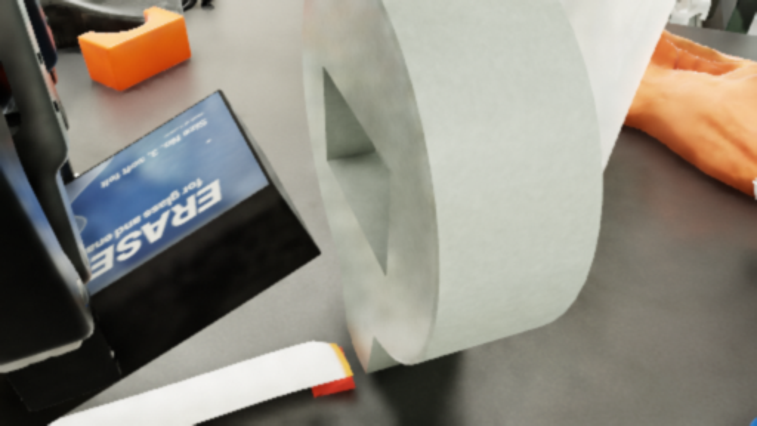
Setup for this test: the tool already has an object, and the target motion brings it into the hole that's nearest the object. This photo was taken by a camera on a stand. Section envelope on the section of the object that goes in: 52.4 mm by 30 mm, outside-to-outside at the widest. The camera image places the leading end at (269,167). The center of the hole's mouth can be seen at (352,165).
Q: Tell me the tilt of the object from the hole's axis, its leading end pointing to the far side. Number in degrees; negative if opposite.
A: -9
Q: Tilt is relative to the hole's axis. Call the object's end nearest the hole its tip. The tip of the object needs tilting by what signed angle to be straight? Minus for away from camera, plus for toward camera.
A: -9°
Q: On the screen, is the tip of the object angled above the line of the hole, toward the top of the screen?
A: Yes
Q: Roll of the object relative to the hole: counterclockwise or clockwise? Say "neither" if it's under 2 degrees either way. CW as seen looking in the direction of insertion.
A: neither
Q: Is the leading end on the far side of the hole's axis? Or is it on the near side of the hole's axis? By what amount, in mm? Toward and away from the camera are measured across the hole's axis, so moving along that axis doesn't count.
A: 5.5 mm to the far side
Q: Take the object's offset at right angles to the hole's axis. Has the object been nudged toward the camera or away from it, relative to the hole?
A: Away from it
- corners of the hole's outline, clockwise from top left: (322,63), (390,172), (386,279), (326,160)
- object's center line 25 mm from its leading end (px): (192,214)
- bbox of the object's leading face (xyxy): [219, 85, 323, 255]
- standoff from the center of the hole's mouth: 22.6 mm
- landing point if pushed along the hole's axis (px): (345,152)
